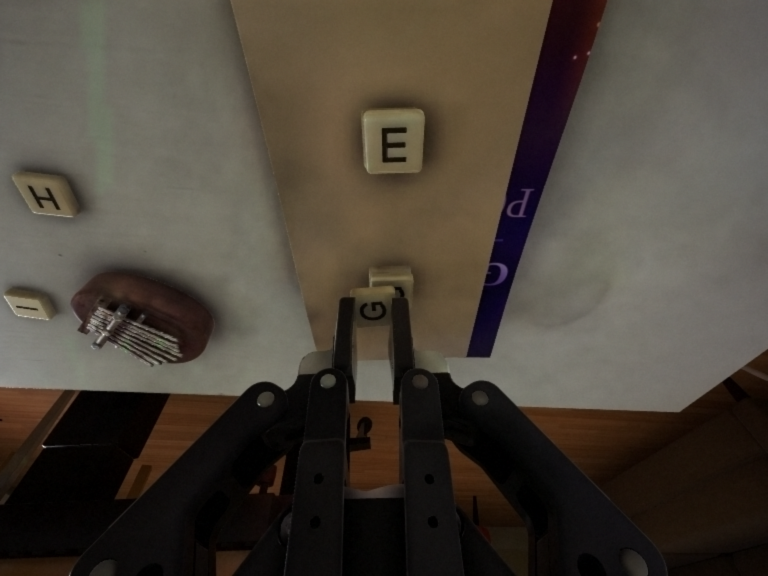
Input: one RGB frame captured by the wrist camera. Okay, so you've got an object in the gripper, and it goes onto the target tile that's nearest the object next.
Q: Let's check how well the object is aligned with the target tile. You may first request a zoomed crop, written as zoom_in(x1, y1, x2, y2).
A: zoom_in(260, 240, 420, 400)
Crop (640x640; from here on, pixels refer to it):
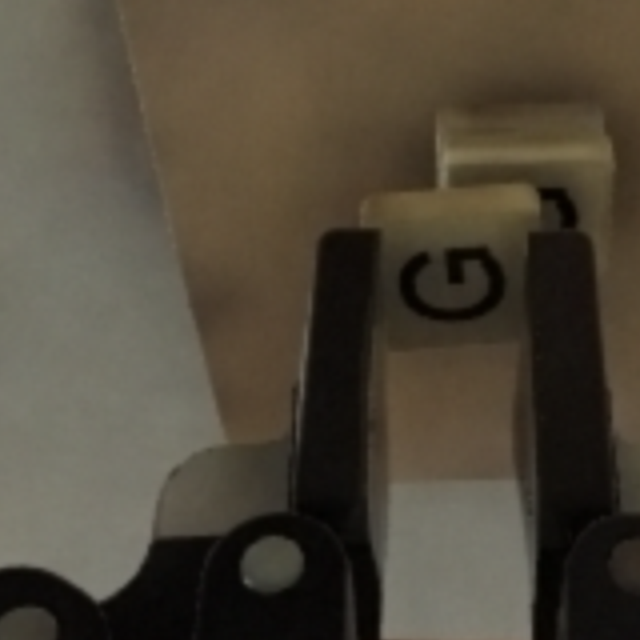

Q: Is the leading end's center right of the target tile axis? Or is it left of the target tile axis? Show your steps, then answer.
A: Leading end at [457, 256], target tile at [528, 224]
Gap along the axis ≈ 5.6 mm
Pushed straight on, it lands at [456, 222]
Its miss has a component of 71.4 px left
Scale that way ≈ 8.67 px/mm
Offset = 71.4 / 8.67 = 8.2 mm
So: left

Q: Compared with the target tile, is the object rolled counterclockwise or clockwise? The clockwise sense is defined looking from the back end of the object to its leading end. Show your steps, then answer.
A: Across its leading end, its midline runs from [371, 263] to [542, 249]
Matched to the target tile, that would run from [371, 258] to [543, 254]
So it's rolled about 4° counterclockwise
So: counterclockwise

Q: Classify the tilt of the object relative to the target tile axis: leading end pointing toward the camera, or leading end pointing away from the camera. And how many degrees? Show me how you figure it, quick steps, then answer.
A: If it were straight, the object would be seen about 45° from end-on
It's seen about 39° from end-on
Its back end leans 45 - 39 = 6° toward the camera, so its leading end points away from the camera
So: away, 6°

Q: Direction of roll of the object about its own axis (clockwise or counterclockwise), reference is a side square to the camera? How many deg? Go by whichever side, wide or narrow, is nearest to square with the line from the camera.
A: counterclockwise, 6°

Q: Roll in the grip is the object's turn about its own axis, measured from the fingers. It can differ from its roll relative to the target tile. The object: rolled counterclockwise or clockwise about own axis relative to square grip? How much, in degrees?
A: counterclockwise, 5°
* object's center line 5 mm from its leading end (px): [457, 285]
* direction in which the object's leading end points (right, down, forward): [-0.02, -0.58, 0.81]
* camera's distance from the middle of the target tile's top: 15.7 cm
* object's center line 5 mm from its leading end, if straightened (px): [457, 288]
